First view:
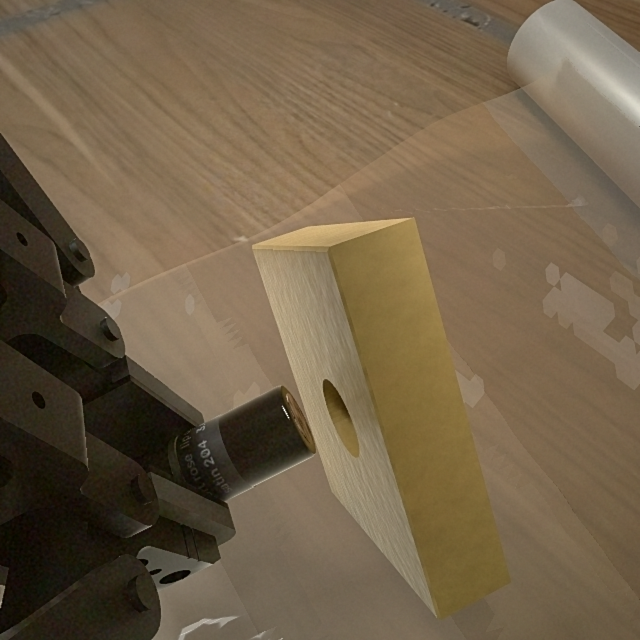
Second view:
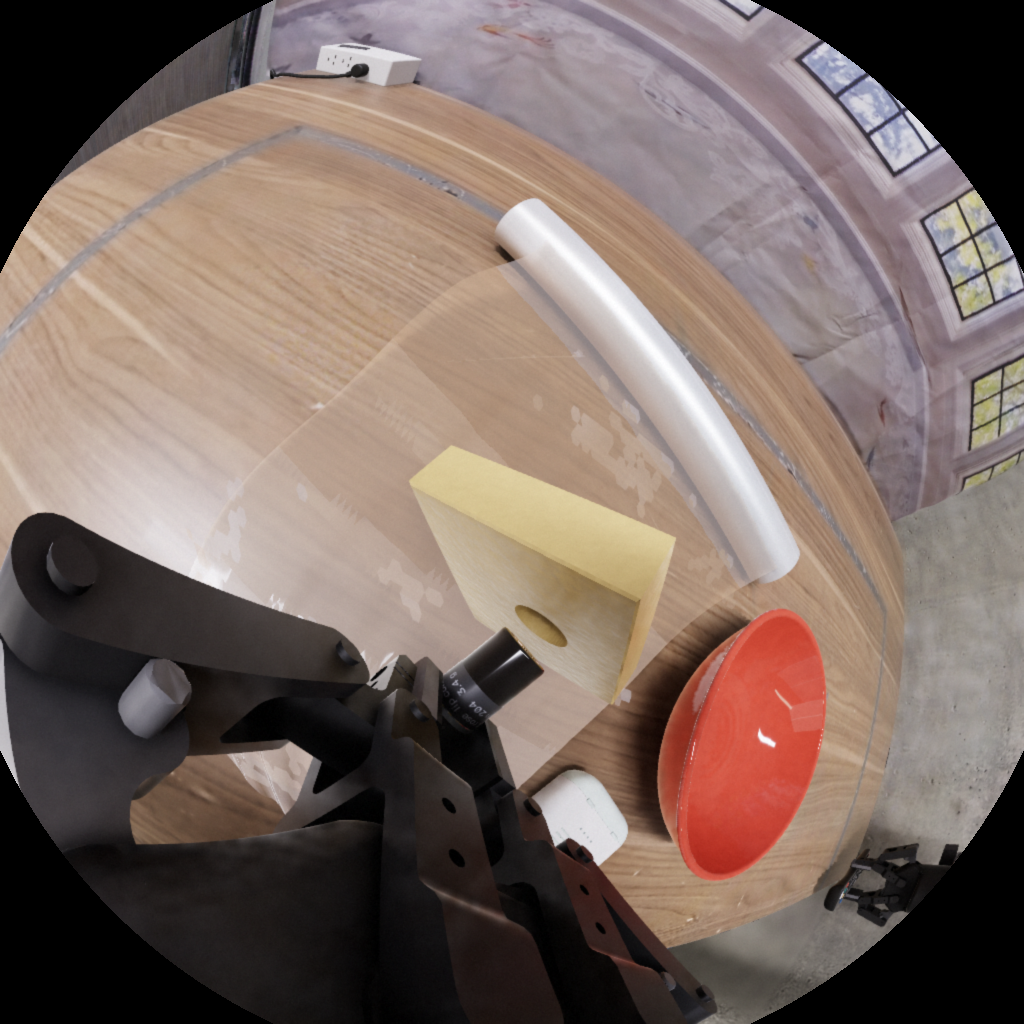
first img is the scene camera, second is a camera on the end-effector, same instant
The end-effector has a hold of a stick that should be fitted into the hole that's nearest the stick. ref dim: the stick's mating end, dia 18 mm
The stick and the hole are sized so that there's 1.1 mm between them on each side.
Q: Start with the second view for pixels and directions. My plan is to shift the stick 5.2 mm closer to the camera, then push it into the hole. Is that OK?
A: No. That move goes the wrong way. Tilt the stick's back end 11 degrees right and 16 degrees closer to the camera, pivoting on its leading end. Move the stick 5.2 mm farther from the camera. Then guide it straight in.
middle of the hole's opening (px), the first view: (340, 418)
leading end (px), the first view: (300, 418)
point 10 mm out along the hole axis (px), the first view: (302, 434)
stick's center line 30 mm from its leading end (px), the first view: (186, 475)
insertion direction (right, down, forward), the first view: [0.91, -0.34, 0.25]
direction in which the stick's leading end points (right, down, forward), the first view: [0.89, -0.46, -0.06]
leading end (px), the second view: (525, 648)
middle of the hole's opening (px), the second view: (540, 626)
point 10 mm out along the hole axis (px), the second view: (521, 651)
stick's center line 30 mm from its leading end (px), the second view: (447, 710)
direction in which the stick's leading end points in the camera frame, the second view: [0.76, -0.63, 0.17]
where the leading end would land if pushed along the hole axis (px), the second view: (545, 623)
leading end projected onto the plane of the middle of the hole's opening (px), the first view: (337, 402)
